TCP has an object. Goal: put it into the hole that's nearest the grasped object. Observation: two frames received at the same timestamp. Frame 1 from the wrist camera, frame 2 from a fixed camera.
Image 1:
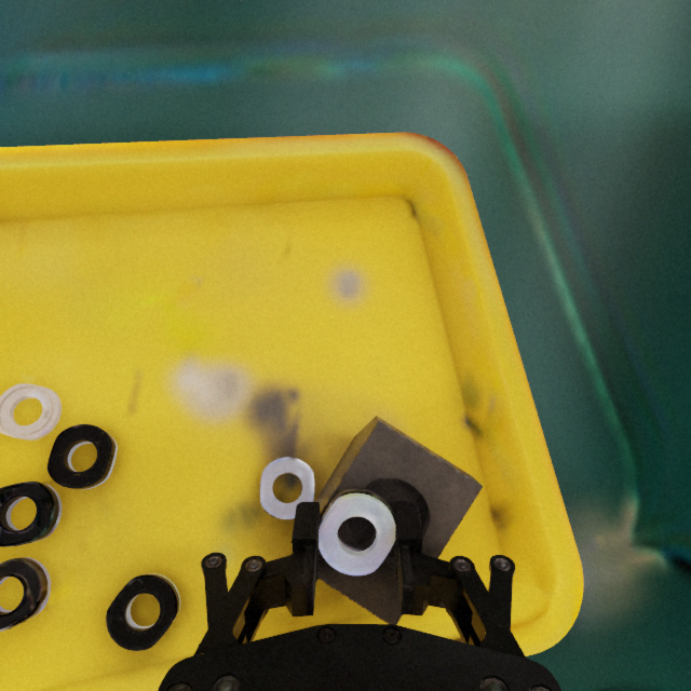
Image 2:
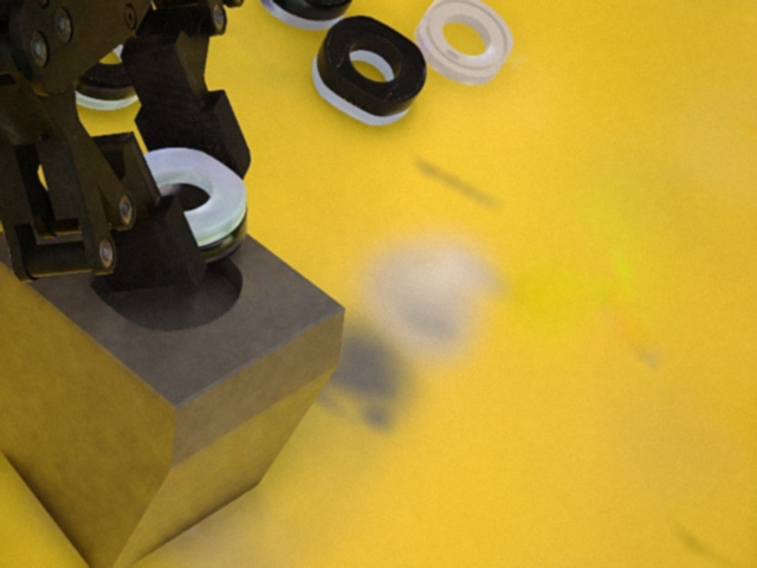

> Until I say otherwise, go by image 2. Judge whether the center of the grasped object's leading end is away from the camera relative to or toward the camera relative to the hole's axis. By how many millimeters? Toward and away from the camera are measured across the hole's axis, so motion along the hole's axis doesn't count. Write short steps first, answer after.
Image 2: leading end at [179, 227], hole at [165, 277]
Image 1: leading end at [356, 525], hole at [388, 520]
Let g be the gap along the axis, d the offset away from image 2's camera, and s the offset to the right in image 2
s ≈ 2.2 mm
In image 2 it looks 10.2 mm out along the axis: 0.74 g + 0.67 d = 10.2
In image 1 it looks -11.4 mm across the axis (right is positive): -1.0 d - 0.04 s = -11.4
Solving: g = 3.5 mm, d = 11.3 mm
Answer: away, 11.3 mm

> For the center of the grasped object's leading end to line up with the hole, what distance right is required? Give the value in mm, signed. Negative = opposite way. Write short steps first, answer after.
Leading end at [179, 227], hole at [165, 277]
Gap along the axis ≈ 3.5 mm
Pushed straight in, it lands at [178, 240]
Its miss has a component of 10.9 px right
Scale that way ≈ 5.0 px/mm
Offset = 10.9 / 5.0 = 2.2 mm
Answer: -2.2

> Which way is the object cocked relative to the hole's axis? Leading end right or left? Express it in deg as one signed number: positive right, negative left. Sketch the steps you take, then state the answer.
Leading end at [179, 227]
10 mm back along its center line: [178, 189]
If it were straight, that would be at [180, 189]
The difference has a component of 2.8 px left
At about 5.06 px/mm, that's 2.8 / 5.06 = 0.6 mm
Its tail end leans asin(0.6 / 10) = 3° that way, so its leading end points right
Answer: 3
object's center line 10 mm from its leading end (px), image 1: [357, 536]
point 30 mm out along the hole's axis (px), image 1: [395, 551]
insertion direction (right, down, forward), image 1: [0.01, 0.03, 1.00]
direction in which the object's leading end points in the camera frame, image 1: [0.00, -0.03, 1.00]
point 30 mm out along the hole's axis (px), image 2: [171, 160]
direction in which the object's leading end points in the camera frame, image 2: [-0.04, 0.74, 0.67]
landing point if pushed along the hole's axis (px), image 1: [356, 522]
